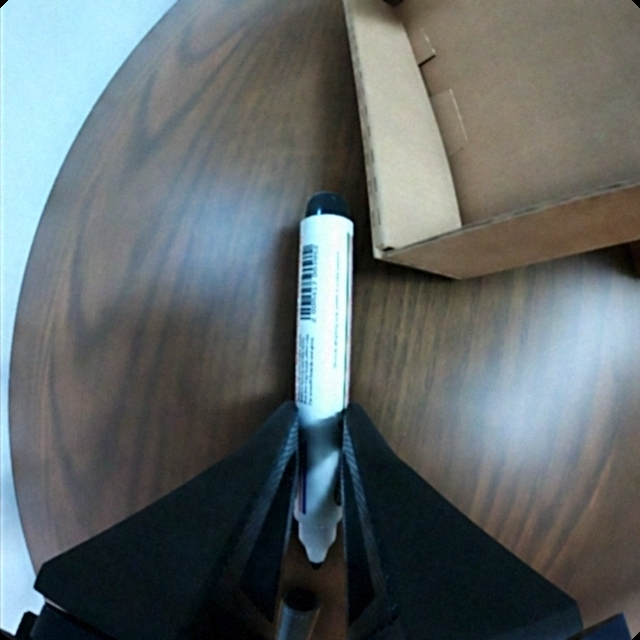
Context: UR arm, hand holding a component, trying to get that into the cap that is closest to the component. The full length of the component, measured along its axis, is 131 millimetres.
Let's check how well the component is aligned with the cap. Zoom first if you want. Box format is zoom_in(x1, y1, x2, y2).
zoom_in(220, 480, 380, 640)
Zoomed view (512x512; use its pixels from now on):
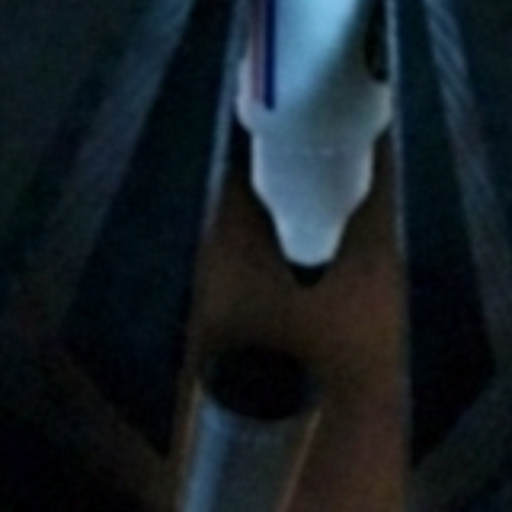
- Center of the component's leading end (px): (307, 285)
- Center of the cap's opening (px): (262, 382)
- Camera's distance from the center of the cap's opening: 13.6 cm
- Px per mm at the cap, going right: 8.3
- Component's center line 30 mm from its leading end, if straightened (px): (356, 82)
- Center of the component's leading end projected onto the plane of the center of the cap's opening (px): (285, 370)

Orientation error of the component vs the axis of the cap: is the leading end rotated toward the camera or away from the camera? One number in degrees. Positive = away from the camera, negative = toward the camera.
7

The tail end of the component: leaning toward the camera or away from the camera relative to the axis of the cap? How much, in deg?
Toward, 7 degrees

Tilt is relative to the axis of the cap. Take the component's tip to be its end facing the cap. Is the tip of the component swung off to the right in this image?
Yes.

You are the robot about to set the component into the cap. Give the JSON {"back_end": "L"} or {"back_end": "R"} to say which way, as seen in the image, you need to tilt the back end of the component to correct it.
{"back_end": "R"}

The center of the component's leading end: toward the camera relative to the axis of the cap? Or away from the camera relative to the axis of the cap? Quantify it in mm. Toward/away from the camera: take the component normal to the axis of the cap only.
Away, 3.3 mm

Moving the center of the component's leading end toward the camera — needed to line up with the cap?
Yes
